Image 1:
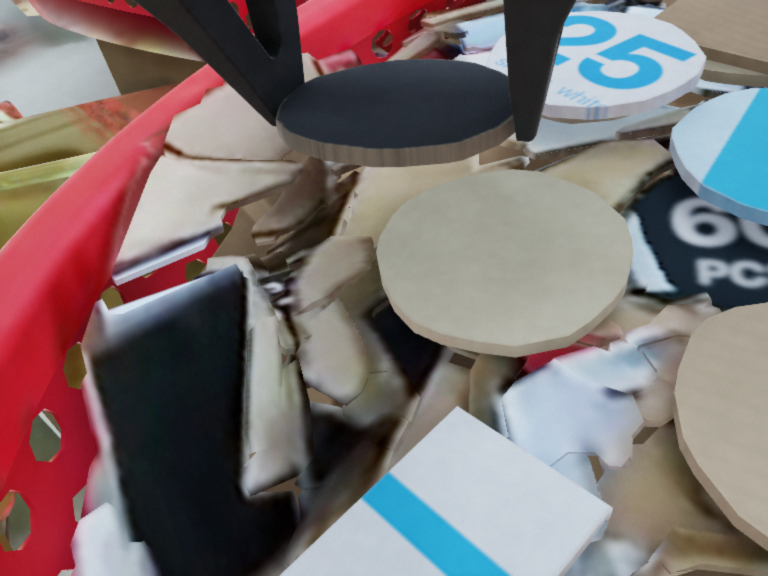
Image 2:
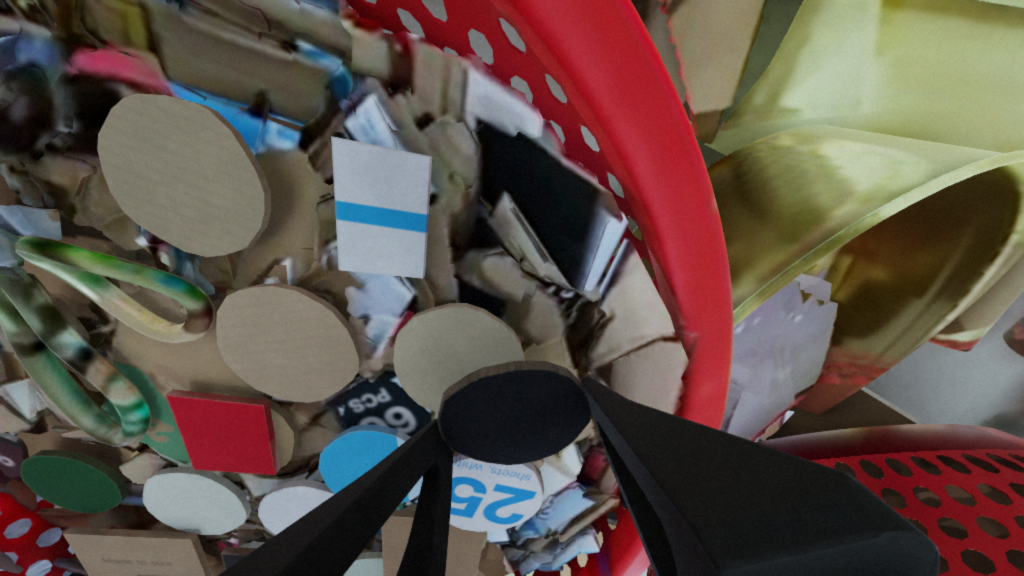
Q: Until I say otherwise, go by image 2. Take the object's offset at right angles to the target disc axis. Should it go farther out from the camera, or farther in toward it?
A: Farther out from the camera, 3.6 mm.

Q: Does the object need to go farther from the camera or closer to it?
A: Farther from the camera, by 3.6 mm.

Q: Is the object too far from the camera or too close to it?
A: Too close to the camera, by 3.6 mm.

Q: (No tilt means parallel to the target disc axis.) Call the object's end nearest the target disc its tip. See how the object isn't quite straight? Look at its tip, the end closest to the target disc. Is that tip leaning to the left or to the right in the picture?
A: Left

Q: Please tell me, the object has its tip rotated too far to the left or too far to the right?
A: Too far to the left.

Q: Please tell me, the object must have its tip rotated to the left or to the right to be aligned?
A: To the right.

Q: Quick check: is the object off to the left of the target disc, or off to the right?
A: It's off to the right.

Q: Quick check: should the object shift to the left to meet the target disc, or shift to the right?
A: It should shift to the left.

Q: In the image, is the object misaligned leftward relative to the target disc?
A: No

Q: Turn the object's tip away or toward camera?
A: away
